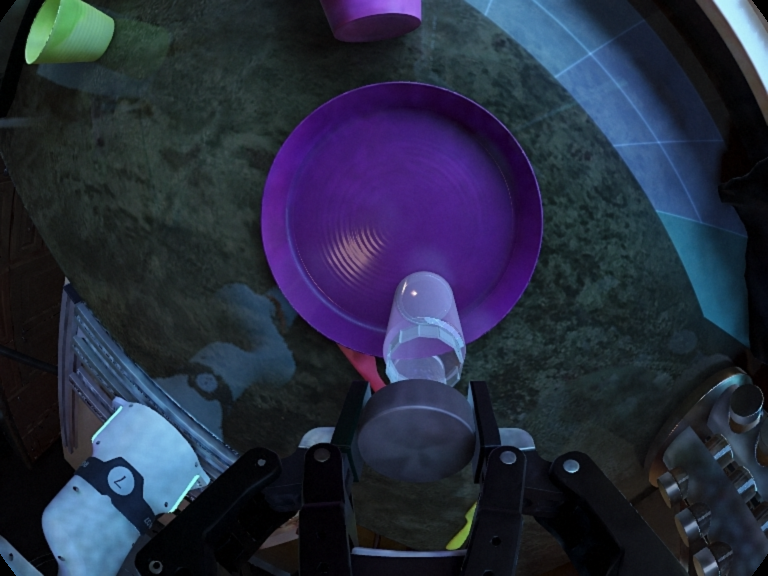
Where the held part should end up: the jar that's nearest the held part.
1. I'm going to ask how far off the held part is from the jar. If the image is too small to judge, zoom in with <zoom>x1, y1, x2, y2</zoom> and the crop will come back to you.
<zoom>310, 290, 500, 480</zoom>
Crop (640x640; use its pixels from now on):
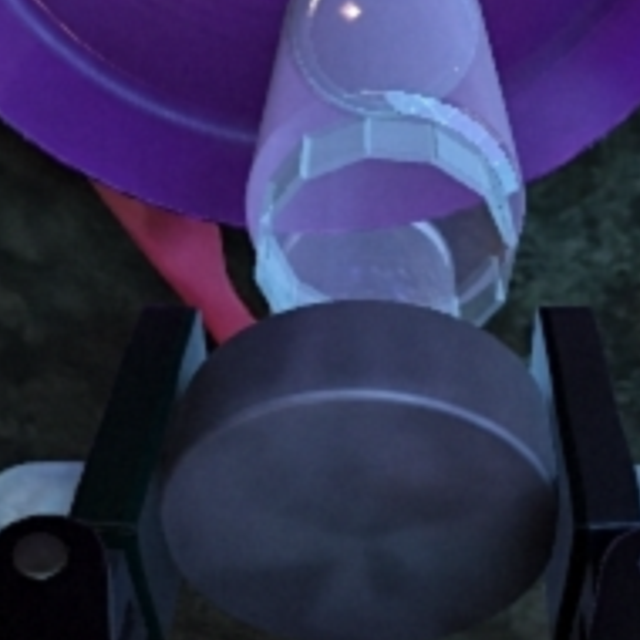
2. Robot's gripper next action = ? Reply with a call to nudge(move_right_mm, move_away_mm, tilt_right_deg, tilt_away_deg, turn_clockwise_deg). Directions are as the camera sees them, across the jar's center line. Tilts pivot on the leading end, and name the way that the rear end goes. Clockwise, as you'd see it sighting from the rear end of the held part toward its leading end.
nudge(2.3, -2.5, 1, -1, 0)
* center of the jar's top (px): (385, 264)
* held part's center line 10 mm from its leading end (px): (359, 506)
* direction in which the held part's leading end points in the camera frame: [0.12, -0.36, 0.93]
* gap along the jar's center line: 33.9 mm
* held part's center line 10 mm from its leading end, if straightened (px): (360, 504)
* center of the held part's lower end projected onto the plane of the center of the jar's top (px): (368, 278)
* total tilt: 2°
